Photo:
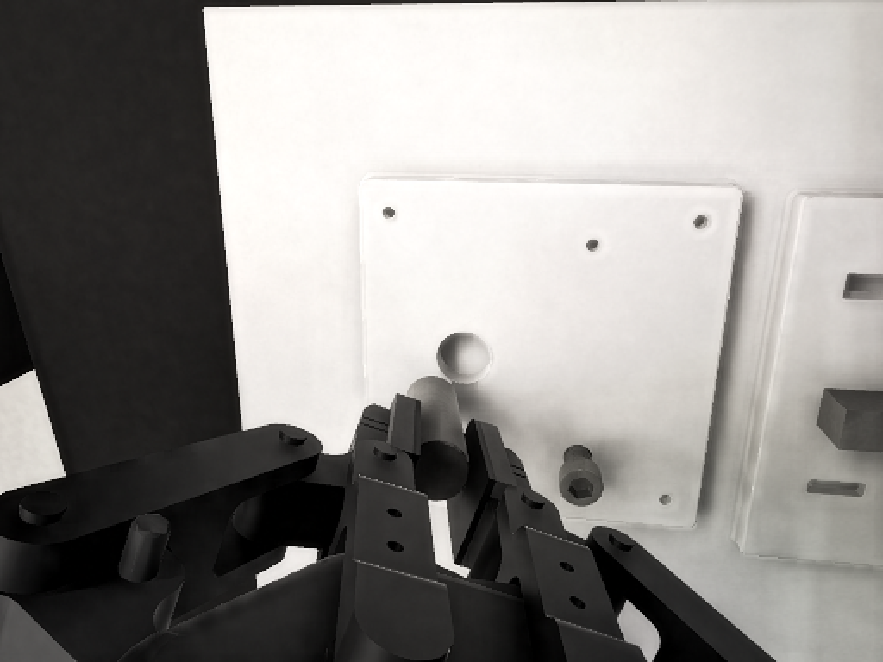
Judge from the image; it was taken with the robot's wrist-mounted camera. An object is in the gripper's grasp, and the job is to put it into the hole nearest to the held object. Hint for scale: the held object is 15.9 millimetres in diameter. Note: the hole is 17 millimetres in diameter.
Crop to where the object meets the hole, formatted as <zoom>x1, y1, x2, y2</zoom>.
<zoom>290, 270, 530, 510</zoom>
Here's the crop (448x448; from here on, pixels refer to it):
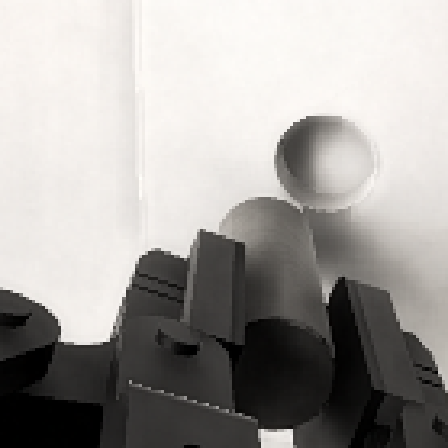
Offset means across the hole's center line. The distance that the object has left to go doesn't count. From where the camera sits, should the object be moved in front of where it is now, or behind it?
in front
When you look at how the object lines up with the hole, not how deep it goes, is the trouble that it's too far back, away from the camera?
Yes
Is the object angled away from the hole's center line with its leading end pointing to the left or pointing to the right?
Left
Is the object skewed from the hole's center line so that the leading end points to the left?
Yes
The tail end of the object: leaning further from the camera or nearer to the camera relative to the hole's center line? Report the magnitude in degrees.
7 deg nearer
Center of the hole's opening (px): (325, 163)
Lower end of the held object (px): (264, 241)
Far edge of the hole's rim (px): (309, 207)
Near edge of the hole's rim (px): (341, 118)
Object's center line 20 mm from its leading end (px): (268, 287)
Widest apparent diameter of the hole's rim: 101 px
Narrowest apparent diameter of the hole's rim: 94 px
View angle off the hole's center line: 21 deg
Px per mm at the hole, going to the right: 5.9
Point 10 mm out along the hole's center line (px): (318, 184)
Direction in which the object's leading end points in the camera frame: [-0.04, -0.25, 0.97]
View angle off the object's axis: 21 deg
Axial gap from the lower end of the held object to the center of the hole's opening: 9.6 mm
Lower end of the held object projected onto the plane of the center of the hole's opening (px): (272, 218)
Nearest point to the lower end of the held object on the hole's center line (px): (319, 184)
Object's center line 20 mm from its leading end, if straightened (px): (243, 294)
